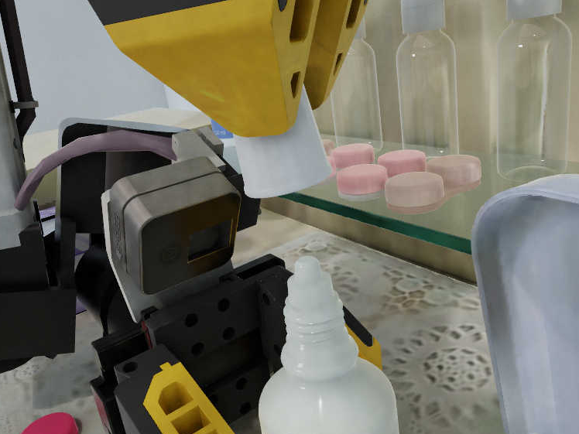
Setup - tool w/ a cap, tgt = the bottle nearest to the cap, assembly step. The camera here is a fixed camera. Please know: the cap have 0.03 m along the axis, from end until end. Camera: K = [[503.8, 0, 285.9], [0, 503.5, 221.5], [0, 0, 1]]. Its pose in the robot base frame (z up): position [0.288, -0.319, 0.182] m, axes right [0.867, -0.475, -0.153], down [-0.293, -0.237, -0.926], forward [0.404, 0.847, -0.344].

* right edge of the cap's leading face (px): [332, 170]
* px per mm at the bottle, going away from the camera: 1.4
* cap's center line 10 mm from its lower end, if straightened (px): [283, 146]
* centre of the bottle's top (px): [306, 259]
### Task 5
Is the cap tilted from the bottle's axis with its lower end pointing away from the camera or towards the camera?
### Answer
towards
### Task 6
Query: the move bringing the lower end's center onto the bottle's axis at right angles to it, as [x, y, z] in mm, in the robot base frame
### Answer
[0.9, -1.4, 0.0]
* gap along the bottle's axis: 23.3 mm
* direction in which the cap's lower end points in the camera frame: [0.26, 0.92, 0.30]
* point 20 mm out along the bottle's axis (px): [295, 193]
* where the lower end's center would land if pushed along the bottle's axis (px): [301, 258]
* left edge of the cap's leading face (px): [245, 194]
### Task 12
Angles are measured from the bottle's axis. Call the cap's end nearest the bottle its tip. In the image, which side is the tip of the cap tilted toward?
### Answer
Right
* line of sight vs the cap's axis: 77°
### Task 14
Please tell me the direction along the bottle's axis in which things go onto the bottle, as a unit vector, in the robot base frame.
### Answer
[0.00, 0.00, -1.00]
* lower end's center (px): [288, 182]
